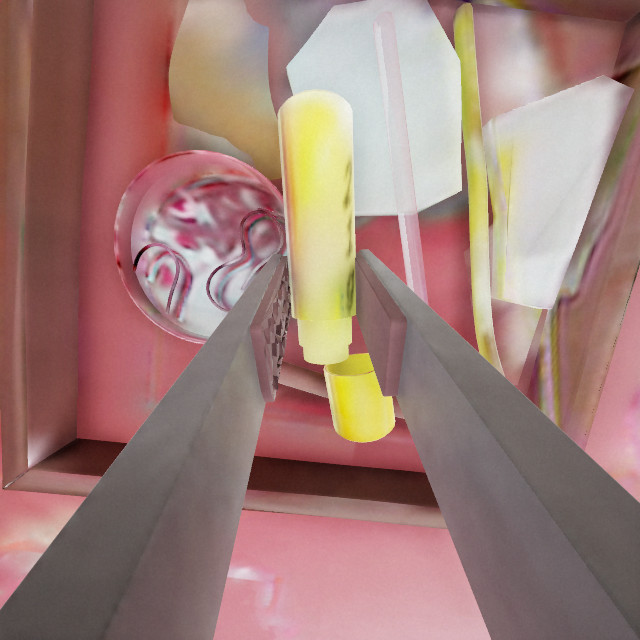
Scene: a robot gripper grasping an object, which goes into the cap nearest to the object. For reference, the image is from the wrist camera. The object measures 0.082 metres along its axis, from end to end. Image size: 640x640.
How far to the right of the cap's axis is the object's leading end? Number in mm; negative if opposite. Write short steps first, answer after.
Leading end at (326, 356), cap at (354, 364)
Gap along the axis ≈ 4.5 mm
Pushed straight in, it lands at (328, 367)
Its miss has a component of 26.8 px to the left
Scale that way ≈ 2.6 px/mm
Offset = 26.8 / 2.6 = 10.3 mm
Final answer: -10.3
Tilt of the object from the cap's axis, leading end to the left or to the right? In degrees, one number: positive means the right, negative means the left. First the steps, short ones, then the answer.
Leading end at (326, 356)
50 mm back along its center line: (319, 219)
If it were straight, that would be at (302, 221)
The difference has a component of 17.7 px to the right
At about 2.87 px/mm, that's 17.7 / 2.87 = 6.2 mm
Its back end leans asin(6.2 / 50) = 7° that way, so its leading end points to the left
Final answer: -7
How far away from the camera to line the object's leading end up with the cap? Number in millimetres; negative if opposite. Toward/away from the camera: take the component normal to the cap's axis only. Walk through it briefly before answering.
Leading end at (326, 356), cap at (354, 364)
Gap along the axis ≈ 4.5 mm
Pushed straight in, it lands at (328, 367)
Its miss has a component of 0.7 px further from the camera
Scale that way ≈ 0.93 px/mm
Offset = 0.7 / 0.93 = 0.8 mm
Final answer: -0.8
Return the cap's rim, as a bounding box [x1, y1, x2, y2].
[327, 354, 382, 375]
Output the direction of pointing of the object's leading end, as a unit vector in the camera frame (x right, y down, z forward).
[0.05, 0.98, 0.19]
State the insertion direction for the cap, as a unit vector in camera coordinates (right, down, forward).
[0.17, 0.97, 0.17]
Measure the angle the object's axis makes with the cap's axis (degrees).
7 deg
